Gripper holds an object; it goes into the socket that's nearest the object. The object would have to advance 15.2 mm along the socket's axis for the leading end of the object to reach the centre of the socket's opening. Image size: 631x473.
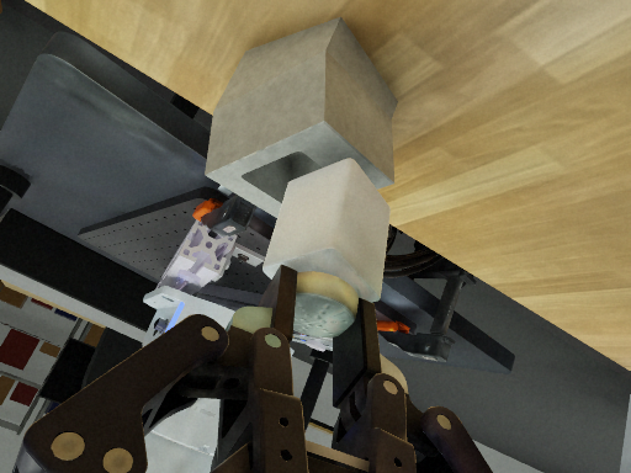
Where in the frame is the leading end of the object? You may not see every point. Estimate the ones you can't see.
(339, 194)
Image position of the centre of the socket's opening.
(293, 181)
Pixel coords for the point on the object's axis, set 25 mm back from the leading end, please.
(331, 236)
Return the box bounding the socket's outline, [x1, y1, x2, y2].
[238, 149, 347, 208]
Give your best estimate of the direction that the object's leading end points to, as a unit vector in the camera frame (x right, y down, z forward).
[0.18, -0.75, 0.63]
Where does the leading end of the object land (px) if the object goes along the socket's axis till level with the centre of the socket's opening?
(340, 166)
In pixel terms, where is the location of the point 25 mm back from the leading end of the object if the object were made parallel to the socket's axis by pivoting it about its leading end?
(339, 244)
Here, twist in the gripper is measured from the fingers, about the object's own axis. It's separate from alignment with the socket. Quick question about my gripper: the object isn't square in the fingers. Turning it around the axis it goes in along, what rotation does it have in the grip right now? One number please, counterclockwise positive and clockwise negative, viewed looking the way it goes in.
-29.9°
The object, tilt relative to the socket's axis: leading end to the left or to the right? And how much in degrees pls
8.9 degrees right
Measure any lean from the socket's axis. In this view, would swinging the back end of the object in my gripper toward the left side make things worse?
Yes
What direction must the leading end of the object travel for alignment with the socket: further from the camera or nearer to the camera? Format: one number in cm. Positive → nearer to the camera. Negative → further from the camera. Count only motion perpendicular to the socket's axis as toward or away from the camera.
-1.5
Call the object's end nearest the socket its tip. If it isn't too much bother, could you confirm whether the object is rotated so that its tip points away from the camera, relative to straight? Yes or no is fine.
Yes
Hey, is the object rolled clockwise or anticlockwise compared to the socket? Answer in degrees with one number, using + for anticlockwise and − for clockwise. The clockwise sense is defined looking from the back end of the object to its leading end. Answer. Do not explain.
-0.8
